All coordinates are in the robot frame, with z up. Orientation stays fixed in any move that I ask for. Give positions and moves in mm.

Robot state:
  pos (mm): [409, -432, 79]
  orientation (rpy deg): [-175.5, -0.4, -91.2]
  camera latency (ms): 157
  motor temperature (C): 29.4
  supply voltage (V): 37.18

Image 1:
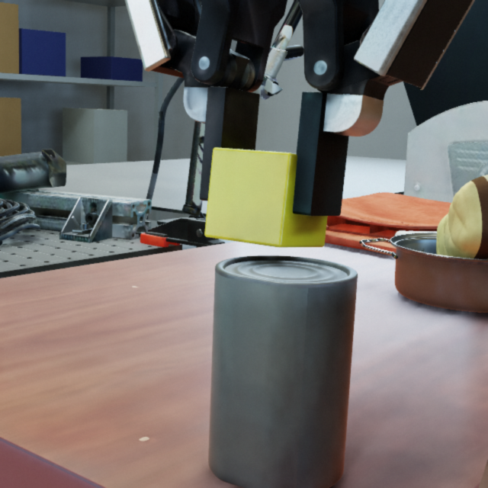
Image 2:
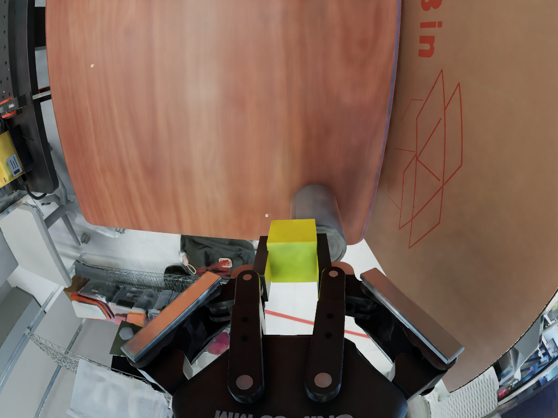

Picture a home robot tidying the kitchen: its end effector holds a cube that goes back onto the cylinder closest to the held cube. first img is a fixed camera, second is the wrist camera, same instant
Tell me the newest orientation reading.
[-175.5, -0.4, -91.2]

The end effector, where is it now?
[409, -432, 79]
